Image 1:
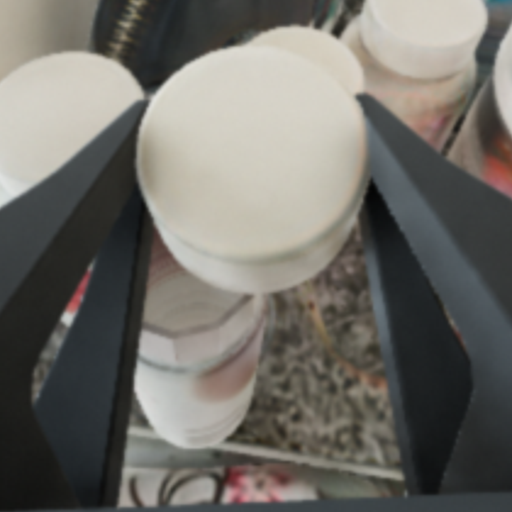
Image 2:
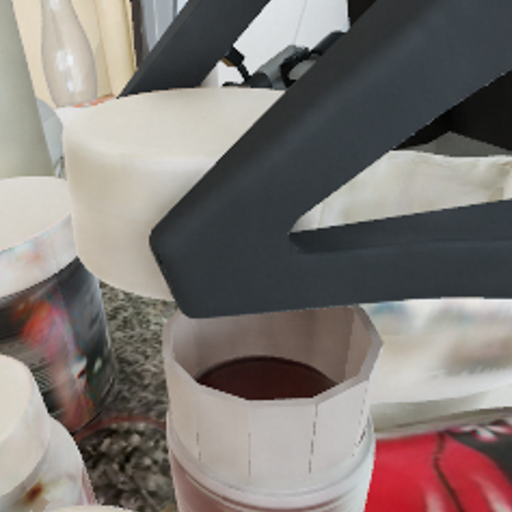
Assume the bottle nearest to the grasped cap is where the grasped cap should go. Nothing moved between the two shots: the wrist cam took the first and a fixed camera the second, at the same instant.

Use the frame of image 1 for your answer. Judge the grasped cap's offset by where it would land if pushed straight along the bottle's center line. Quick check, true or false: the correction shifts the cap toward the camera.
True

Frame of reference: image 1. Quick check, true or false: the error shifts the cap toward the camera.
False

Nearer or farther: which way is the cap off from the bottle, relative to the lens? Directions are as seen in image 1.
Farther

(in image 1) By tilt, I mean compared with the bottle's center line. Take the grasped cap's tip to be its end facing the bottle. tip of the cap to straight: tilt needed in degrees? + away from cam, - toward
-7°

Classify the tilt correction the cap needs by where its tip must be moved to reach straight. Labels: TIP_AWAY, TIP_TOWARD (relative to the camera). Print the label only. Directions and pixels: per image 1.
TIP_TOWARD

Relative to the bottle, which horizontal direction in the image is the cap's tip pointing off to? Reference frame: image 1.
Right

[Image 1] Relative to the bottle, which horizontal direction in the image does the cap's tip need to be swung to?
Left

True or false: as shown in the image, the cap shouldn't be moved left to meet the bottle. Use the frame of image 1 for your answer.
False

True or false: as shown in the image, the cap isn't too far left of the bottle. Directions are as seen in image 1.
True

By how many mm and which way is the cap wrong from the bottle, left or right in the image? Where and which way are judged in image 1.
15 mm right
